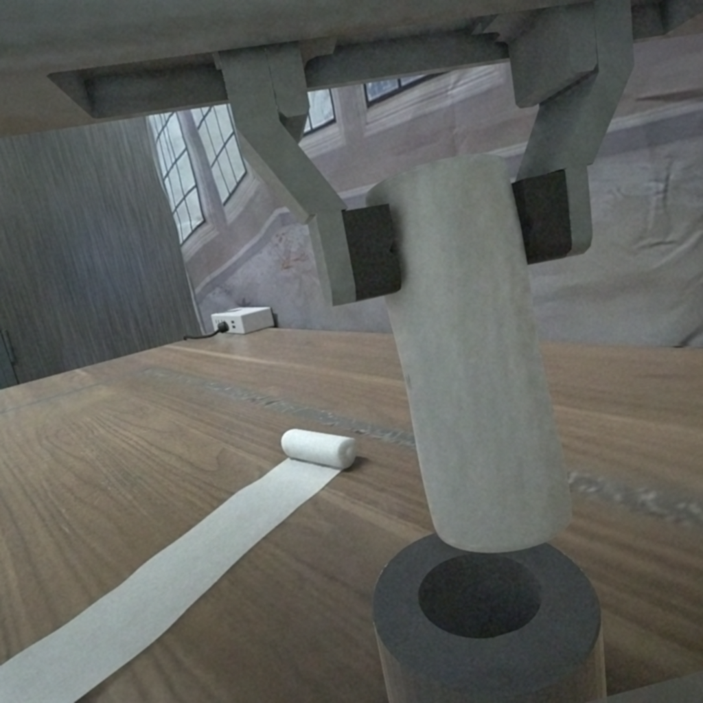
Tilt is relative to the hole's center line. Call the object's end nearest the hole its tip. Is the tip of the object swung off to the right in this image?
Yes.
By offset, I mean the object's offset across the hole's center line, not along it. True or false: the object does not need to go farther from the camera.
False
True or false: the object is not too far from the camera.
True
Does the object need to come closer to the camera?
No.
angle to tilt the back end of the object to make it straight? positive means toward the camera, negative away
+7.8°
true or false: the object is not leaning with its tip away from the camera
true
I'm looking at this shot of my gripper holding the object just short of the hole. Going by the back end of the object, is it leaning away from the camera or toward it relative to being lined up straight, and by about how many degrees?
Away from the camera, 7.8°
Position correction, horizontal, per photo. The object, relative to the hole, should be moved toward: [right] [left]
Left
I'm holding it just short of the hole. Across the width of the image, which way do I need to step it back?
To the left.
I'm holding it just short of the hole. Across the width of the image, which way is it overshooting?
To the right.
